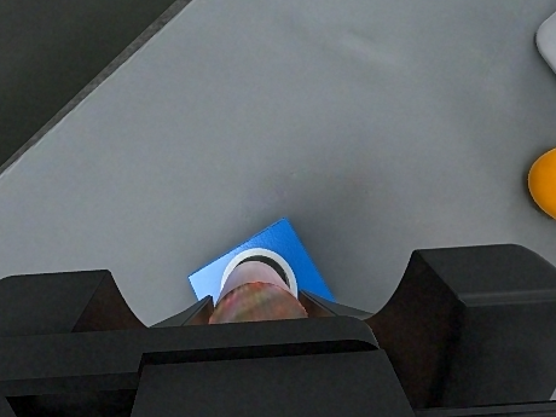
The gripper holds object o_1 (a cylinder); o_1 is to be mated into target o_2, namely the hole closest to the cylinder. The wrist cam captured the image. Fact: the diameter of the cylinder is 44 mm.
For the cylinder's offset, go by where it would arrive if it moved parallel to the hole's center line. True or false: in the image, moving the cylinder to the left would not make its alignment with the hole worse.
False

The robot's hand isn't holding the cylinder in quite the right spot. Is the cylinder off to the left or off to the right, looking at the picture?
It's off to the left.

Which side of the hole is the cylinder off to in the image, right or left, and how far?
Left, 3.5 mm

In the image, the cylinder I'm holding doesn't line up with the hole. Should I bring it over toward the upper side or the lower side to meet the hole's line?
upper
